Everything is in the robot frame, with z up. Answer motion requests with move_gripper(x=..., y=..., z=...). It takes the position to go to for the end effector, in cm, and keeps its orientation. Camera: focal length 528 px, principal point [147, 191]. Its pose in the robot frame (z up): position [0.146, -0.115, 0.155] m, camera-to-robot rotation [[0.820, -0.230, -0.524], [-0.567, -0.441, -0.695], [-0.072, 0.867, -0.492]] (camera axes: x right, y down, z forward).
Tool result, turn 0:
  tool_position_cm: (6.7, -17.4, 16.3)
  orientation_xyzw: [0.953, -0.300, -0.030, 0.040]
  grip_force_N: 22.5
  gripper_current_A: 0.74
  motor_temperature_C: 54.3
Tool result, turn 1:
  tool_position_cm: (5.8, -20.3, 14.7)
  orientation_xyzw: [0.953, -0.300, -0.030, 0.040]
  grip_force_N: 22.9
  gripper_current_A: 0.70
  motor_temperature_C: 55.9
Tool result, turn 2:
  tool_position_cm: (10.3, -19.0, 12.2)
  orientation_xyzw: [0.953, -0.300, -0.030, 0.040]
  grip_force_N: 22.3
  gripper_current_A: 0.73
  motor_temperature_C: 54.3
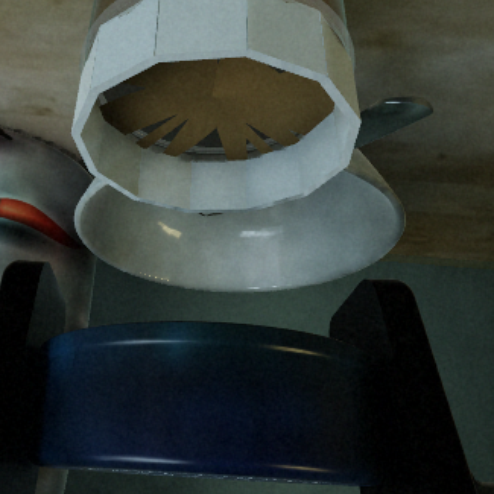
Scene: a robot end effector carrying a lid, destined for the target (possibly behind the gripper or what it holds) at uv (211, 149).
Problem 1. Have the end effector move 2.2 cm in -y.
move_gripper(x=10.3, y=-21.2, z=12.2)
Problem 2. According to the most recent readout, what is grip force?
22.3 N
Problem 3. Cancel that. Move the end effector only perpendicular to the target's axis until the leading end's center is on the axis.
move_gripper(x=11.2, y=-17.6, z=12.2)
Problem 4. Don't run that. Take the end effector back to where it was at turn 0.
move_gripper(x=6.7, y=-17.4, z=16.3)
